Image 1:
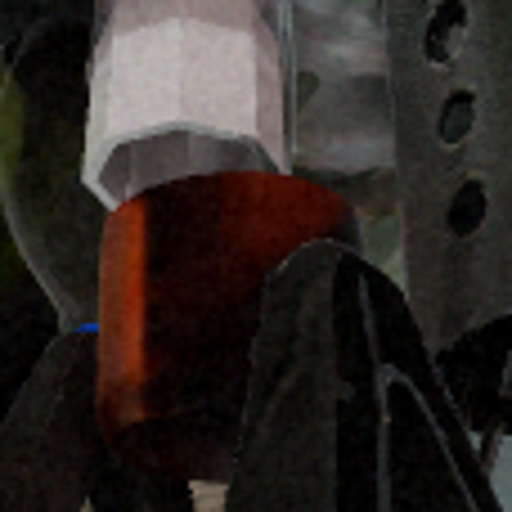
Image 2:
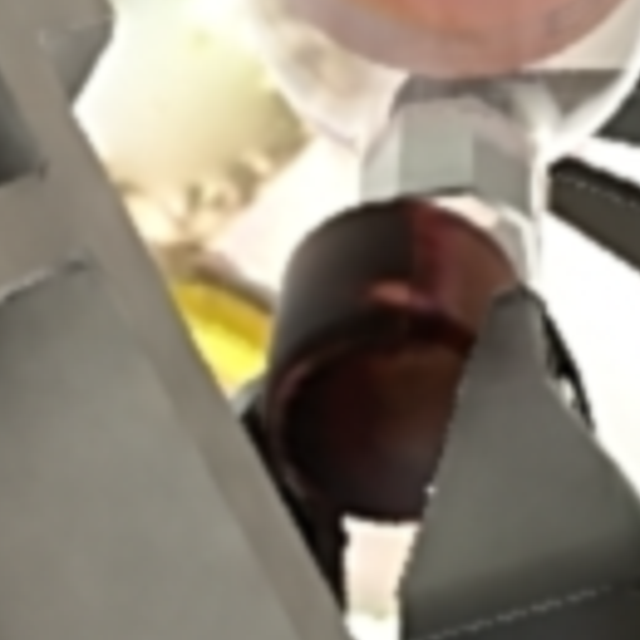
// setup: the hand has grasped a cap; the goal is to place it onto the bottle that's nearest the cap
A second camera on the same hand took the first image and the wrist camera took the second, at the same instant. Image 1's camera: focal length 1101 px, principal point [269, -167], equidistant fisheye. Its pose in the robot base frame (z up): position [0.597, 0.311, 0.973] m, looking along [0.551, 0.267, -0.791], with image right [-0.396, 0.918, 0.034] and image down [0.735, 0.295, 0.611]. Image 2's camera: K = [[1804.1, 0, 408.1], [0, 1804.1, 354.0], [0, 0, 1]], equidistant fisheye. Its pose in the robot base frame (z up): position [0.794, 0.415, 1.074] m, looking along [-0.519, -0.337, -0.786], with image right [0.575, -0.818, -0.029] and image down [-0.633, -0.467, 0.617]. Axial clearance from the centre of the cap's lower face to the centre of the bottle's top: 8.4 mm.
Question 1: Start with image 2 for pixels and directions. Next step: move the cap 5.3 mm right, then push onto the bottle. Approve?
Not yet. Tilt the cap's rear end 2 degrees away from the camera, pivoting on its leading end. Then make that move, and push it straight on.
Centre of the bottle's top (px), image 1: [184, 181]
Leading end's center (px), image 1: [232, 240]
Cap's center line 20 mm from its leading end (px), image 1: [241, 415]
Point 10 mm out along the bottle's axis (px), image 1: [183, 257]
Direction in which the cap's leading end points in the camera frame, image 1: [-0.06, -0.64, 0.77]
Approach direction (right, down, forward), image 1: [-0.03, -0.61, 0.79]
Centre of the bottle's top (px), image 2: [448, 263]
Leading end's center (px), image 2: [400, 303]
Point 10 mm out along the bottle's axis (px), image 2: [447, 315]
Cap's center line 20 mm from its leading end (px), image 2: [390, 412]
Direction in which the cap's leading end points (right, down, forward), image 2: [0.05, -0.59, 0.81]
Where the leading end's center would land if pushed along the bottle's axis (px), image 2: [402, 260]
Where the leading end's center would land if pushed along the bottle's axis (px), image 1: [231, 176]
